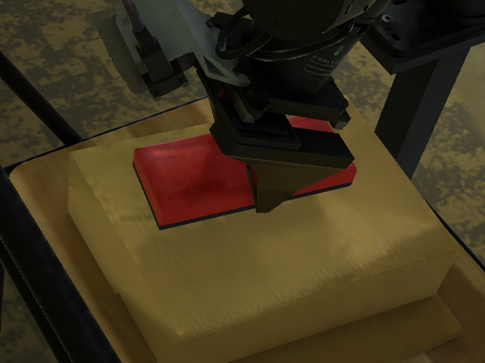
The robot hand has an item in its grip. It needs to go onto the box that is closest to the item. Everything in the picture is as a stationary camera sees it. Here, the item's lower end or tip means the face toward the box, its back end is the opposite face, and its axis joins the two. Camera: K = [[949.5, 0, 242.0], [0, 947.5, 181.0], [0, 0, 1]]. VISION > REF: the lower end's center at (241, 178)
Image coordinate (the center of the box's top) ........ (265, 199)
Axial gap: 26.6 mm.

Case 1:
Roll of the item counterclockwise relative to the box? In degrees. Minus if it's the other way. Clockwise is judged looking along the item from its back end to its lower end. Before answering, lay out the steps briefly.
Across its lower end, its midline runs from (145, 199) to (330, 159)
Matched to the box, that would run from (146, 201) to (329, 157)
So it's rolled about 1° clockwise
Final answer: -1
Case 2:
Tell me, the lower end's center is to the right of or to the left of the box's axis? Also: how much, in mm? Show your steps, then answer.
Lower end at (241, 178), box at (265, 199)
Gap along the axis ≈ 26.6 mm
Pushed straight on, it lands at (236, 202)
Its miss has a component of 27.1 px left
Scale that way ≈ 1.39 px/mm
Offset = 27.1 / 1.39 = 19.5 mm
Final answer: left, 19.5 mm
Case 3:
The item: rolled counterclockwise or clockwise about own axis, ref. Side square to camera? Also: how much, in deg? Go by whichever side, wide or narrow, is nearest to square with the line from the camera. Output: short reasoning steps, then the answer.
Across its lower end, its midline runs from (145, 199) to (330, 159)
Square to the camera, that would run from (143, 152) to (340, 205)
So it's rolled about 34° counterclockwise
Final answer: counterclockwise, 34 degrees
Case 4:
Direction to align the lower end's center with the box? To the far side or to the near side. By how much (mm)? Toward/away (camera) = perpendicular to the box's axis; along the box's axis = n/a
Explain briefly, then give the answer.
Lower end at (241, 178), box at (265, 199)
Gap along the axis ≈ 26.6 mm
Pushed straight on, it lands at (236, 202)
Its miss has a component of 9.4 px to the near side
Scale that way ≈ 1.07 px/mm
Offset = 9.4 / 1.07 = 8.8 mm
Final answer: far side, 8.8 mm
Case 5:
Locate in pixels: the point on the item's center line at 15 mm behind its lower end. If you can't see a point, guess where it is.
(245, 164)
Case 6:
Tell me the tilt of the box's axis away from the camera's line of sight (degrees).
40 degrees
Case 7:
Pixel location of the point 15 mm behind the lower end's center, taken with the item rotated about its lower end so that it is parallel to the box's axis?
(245, 164)
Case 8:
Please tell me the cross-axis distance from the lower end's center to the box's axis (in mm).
21.4 mm
